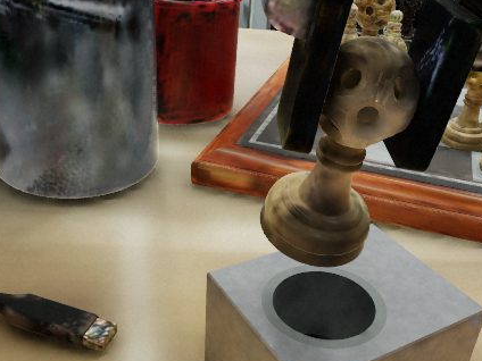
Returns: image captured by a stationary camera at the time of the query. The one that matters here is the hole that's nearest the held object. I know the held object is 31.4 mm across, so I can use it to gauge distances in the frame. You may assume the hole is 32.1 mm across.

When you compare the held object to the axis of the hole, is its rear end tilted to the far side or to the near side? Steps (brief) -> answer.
If it were straight, the held object would be seen about 58° from end-on
It's seen about 49° from end-on
Its rear end leans 58 - 49 = 9° to the near side, so its leading end points to the far side
Answer: Near side
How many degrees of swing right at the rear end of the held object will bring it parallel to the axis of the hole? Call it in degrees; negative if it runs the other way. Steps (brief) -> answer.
Leading end at x=312, y=227
50 mm back along its center line: x=369, y=76
If it were straight, that would be at x=335, y=57
The difference has a component of 36.2 px right
At about 4.2 px/mm, that's 36.2 / 4.2 = 8.6 mm
Its rear end leans asin(8.6 / 50) = 10° that way, so its leading end points left
Answer: -10
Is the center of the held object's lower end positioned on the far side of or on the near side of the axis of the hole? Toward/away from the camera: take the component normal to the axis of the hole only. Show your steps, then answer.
Leading end at x=312, y=227, hole at x=323, y=302
Gap along the axis ≈ 25.5 mm
Pushed straight in, it lands at x=302, y=295
Its miss has a component of 3.9 px to the far side
Scale that way ≈ 2.05 px/mm
Offset = 3.9 / 2.05 = 1.9 mm
Answer: Far side
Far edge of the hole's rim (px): x=327, y=272
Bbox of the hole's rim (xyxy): [272, 271, 375, 339]
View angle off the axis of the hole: 50°
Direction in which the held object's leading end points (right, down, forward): [-0.22, 0.72, 0.66]
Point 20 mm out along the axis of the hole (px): x=332, y=250
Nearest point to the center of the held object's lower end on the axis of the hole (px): x=335, y=234
